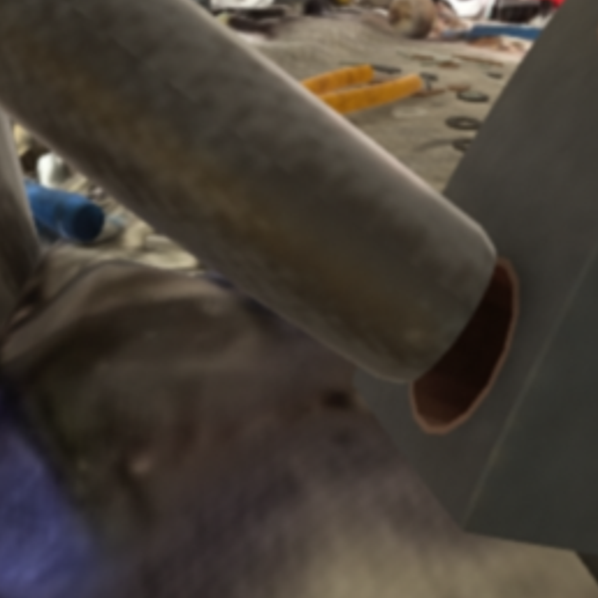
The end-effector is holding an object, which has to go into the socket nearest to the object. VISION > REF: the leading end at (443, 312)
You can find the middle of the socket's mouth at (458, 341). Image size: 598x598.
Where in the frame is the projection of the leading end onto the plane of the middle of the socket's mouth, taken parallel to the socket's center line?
(475, 326)
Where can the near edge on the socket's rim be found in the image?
(499, 361)
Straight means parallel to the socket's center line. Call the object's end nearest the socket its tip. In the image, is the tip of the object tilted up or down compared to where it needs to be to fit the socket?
down
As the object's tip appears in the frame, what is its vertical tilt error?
Tip tilted down
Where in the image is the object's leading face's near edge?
(471, 320)
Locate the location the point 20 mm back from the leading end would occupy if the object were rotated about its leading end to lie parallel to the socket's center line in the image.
(299, 245)
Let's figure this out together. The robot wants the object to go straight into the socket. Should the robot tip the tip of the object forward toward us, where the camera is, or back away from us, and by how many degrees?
Back away from us, 8 degrees.
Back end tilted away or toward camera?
away
